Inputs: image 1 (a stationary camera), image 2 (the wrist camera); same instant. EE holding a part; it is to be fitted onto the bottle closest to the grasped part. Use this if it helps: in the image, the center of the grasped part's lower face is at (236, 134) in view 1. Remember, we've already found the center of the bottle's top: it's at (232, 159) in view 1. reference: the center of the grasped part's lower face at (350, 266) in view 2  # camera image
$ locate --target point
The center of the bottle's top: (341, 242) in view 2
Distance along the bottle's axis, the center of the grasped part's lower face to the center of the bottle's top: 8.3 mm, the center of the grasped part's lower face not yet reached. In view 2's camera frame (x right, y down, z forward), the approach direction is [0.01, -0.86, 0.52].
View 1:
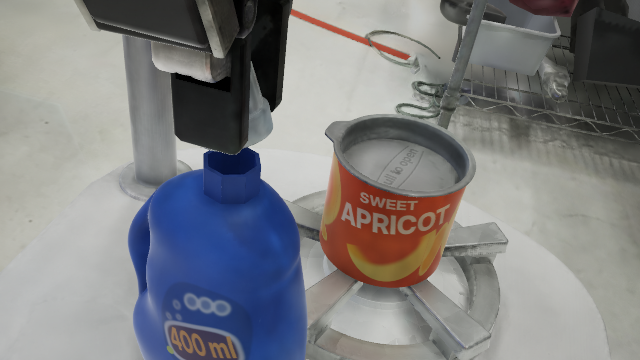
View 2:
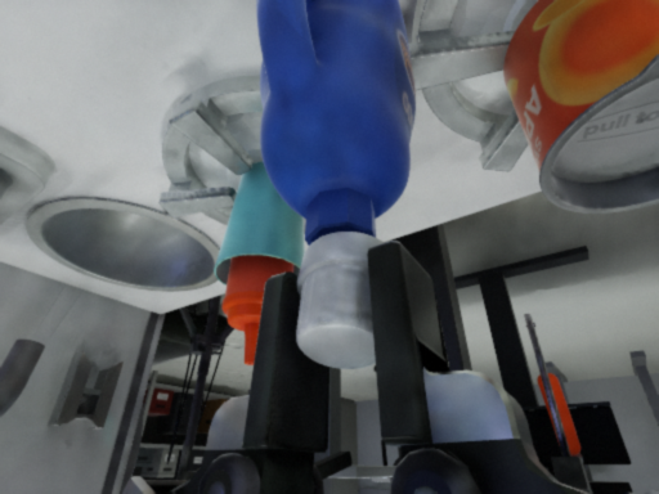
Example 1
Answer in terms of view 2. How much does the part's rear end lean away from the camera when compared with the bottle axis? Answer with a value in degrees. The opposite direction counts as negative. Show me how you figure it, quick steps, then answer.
If it were straight, the part would be seen about 62° from end-on
It's seen about 47° from end-on
Its rear end leans 62 - 47 = 15° closer to the camera, so its leading end points farther from the camera
Final answer: -15

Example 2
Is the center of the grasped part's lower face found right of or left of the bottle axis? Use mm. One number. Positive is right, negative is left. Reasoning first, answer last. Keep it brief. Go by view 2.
Leading end at (350, 266), bottle at (341, 242)
Gap along the axis ≈ 8.3 mm
Pushed straight on, it lands at (350, 239)
Its miss has a component of 8.7 px right
Scale that way ≈ 3.72 px/mm
Offset = 8.7 / 3.72 = 2.3 mm
Final answer: 2.3

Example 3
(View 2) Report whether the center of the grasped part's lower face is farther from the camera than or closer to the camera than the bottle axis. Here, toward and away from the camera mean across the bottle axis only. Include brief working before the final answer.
View 2: leading end at (350, 266), bottle at (341, 242)
View 1: leading end at (236, 134), bottle at (232, 159)
Let g be the gap along the axis, d the offset away from view 2's camera, and s the offset to the right in view 2
s ≈ 2.3 mm
In view 2 it looks 6.1 mm out along the axis: 0.85 g + 0.53 d - 0.01 s = 6.1
In view 1 it looks 8.3 mm out along the axis: 0.81 g - 0.46 d + 0.36 s = 8.3
Solving: g = 8.3 mm, d = -1.7 mm
Final answer: closer

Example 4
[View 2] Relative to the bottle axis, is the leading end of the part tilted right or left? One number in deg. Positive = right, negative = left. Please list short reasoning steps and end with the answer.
Leading end at (350, 266)
20 mm back along its center line: (341, 333)
If it were straight, that would be at (352, 344)
The difference has a component of 10.8 px left
At about 4.53 px/mm, that's 10.8 / 4.53 = 2.4 mm
Its rear end leans asin(2.4 / 20) = 7° that way, so its leading end points right
Final answer: 7
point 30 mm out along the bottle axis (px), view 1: (236, 77)
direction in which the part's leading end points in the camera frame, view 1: [0.15, 0.85, 0.50]
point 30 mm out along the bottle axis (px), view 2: (342, 354)
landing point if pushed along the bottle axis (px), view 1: (235, 155)

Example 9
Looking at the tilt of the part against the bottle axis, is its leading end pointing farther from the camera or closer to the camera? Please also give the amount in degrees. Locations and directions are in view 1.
closer, 8 degrees

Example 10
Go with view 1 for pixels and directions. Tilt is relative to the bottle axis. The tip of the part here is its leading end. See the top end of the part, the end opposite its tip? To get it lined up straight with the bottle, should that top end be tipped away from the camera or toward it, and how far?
Toward the camera, 8 degrees.

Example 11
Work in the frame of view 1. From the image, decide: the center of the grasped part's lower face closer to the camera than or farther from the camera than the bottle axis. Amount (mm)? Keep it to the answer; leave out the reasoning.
farther, 2.8 mm
